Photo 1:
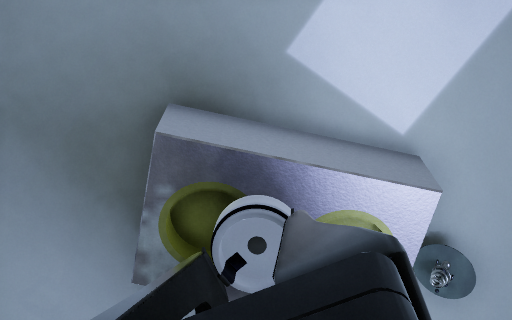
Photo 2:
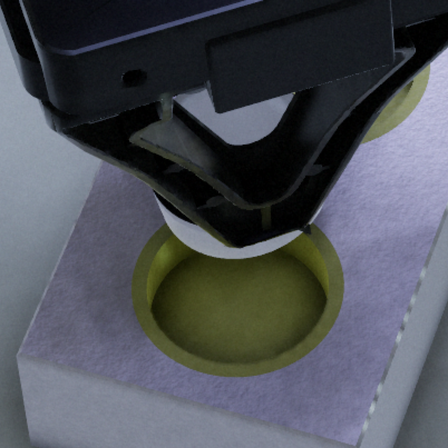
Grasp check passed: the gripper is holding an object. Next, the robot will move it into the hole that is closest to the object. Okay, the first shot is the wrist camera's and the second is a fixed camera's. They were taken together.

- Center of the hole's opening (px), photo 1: (210, 228)
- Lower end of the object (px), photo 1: (258, 236)
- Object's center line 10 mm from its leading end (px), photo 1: (256, 249)
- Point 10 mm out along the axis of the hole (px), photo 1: (207, 245)
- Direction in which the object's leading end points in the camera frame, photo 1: [0.05, -0.22, 0.97]
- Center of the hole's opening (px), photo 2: (237, 286)
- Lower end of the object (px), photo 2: (245, 185)
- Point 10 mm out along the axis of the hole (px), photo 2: (235, 251)
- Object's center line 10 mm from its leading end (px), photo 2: (231, 151)
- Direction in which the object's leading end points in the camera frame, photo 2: [0.23, 0.47, 0.85]
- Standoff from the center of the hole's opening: 5.4 mm
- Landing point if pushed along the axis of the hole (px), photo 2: (246, 205)
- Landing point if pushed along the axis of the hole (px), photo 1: (258, 227)
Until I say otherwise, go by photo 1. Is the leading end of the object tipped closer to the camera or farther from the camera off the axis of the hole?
Farther
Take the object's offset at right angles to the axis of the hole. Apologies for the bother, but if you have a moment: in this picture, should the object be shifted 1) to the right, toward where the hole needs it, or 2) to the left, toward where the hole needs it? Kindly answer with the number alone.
2
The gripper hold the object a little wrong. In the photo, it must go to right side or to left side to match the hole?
Left side
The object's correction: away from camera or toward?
Away from the camera.
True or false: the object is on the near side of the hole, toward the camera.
True
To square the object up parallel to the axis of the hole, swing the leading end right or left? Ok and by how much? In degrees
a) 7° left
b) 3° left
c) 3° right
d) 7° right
b
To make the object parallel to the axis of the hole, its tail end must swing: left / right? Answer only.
Right
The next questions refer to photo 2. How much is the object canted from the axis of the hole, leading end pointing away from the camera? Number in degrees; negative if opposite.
1
